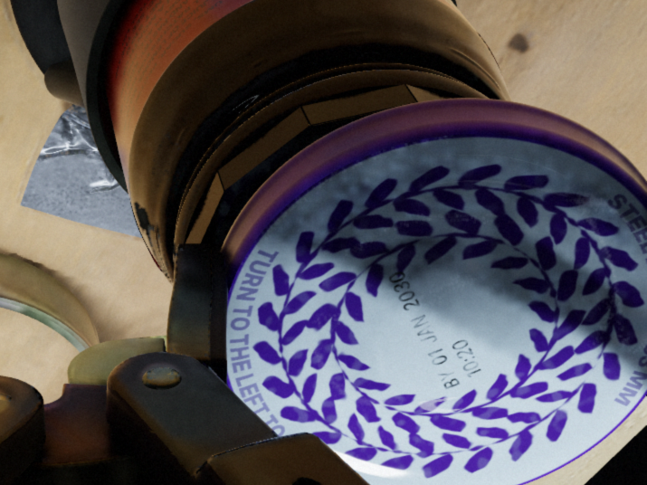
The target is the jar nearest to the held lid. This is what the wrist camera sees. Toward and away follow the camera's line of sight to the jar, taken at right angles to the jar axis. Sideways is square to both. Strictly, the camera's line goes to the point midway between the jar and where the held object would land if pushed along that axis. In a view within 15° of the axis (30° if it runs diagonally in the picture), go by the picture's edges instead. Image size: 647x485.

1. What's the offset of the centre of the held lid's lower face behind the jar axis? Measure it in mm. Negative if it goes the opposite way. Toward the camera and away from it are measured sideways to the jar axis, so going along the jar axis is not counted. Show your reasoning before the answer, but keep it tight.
Leading end at [436, 305], jar at [374, 274]
Gap along the axis ≈ 13.9 mm
Pushed straight on, it lands at [407, 252]
Its miss has a component of 6.0 px toward the viewer
Scale that way ≈ 4.88 px/mm
Offset = 6.0 / 4.88 = 1.2 mm
=> -1.2
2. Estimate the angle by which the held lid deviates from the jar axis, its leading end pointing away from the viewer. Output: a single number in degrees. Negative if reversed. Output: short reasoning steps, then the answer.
If it were straight, the held lid would be seen about 43° from end-on
It's seen about 37° from end-on
Its back end leans 43 - 37 = 6° toward the viewer, so its leading end points away from the viewer
=> 6
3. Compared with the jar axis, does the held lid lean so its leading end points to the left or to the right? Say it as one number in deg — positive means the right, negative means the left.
7
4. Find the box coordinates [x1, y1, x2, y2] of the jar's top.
[190, 106, 555, 413]
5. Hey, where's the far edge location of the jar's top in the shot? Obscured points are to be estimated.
[437, 391]
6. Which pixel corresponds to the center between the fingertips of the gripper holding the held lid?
[424, 292]
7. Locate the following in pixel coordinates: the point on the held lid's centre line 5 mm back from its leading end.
[442, 325]
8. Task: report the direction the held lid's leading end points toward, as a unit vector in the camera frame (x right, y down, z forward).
[0.01, -0.54, 0.84]
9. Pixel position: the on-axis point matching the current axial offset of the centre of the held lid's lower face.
[401, 329]
